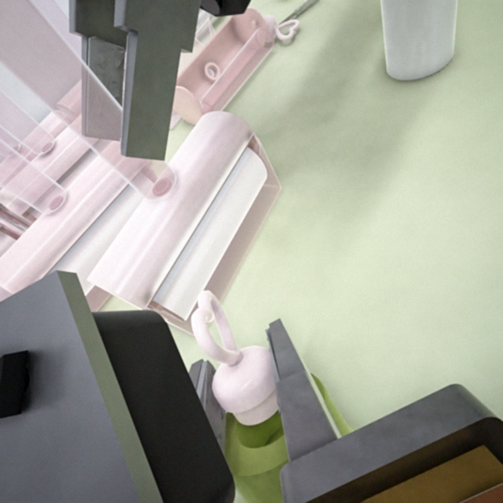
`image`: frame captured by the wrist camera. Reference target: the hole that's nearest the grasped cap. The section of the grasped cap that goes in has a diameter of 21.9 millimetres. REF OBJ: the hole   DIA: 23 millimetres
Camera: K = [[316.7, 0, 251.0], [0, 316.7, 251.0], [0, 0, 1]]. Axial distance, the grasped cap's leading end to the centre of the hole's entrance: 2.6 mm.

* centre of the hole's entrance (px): [267, 414]
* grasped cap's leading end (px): [260, 400]
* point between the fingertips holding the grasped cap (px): [246, 360]
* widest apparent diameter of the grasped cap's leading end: 59 px
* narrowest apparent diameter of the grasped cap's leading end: 35 px
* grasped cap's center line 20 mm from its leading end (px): [230, 352]
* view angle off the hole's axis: 55°
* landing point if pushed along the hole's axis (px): [264, 406]
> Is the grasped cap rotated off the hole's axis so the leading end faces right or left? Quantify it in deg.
0°
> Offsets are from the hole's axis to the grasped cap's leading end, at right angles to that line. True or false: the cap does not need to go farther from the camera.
True
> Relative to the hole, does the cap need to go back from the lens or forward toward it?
Forward toward the lens, 5 mm.
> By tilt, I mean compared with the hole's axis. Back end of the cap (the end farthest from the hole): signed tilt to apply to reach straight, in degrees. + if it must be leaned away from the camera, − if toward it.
3°
